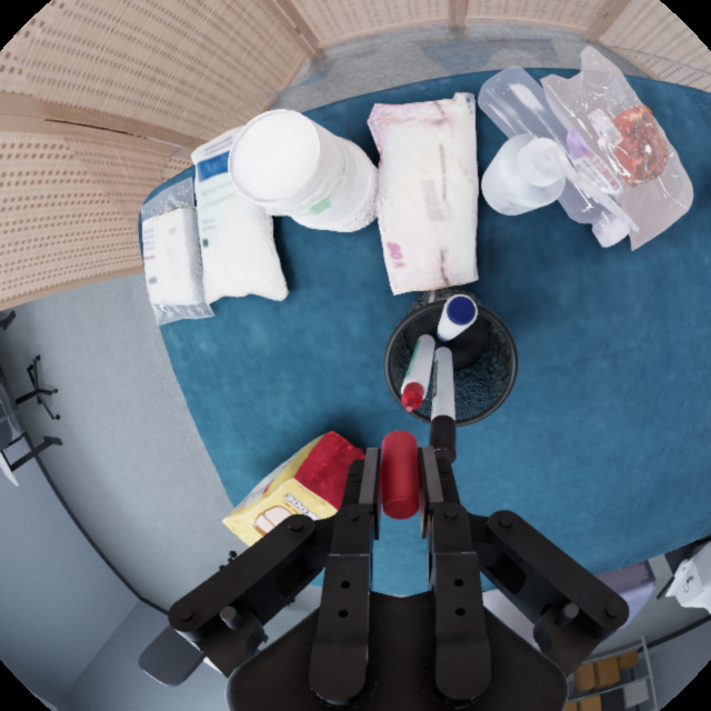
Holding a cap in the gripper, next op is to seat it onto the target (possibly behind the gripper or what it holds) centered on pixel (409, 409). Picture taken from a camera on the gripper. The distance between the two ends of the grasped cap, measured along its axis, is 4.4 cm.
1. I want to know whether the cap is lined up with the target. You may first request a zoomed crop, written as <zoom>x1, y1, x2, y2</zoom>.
<zoom>340, 370, 460, 490</zoom>
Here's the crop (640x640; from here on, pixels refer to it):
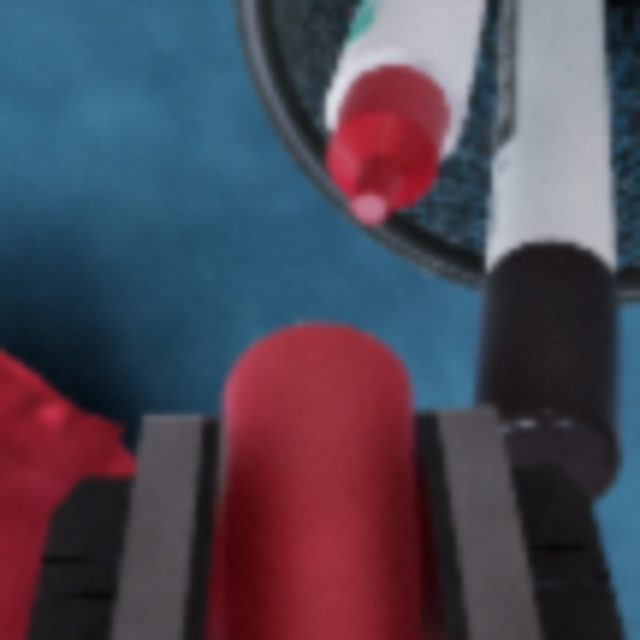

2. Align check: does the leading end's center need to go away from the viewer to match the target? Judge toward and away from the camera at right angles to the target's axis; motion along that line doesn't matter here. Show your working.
Leading end at (317,399), target at (370,208)
Gap along the axis ≈ 27.7 mm
Pushed straight on, it lands at (350,251)
Its miss has a component of 45.8 px away from the viewer
Scale that way ≈ 8.15 px/mm
Offset = 45.8 / 8.15 = 5.6 mm
=> no

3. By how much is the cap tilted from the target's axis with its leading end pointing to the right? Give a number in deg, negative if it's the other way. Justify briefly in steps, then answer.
Leading end at (317,399)
30 mm back along its center line: (323,619)
If it were straight, that would be at (268,613)
The difference has a component of 55.4 px to the right
At about 12.66 px/mm, that's 55.4 / 12.66 = 4.4 mm
Its back end leans asin(4.4 / 30) = 8° that way, so its leading end points to the left
=> -8

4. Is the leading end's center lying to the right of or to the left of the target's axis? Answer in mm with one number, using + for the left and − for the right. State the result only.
1.2
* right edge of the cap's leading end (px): (410,409)
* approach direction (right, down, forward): [0.24, -0.33, 0.91]
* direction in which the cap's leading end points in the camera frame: [0.10, -0.35, 0.93]
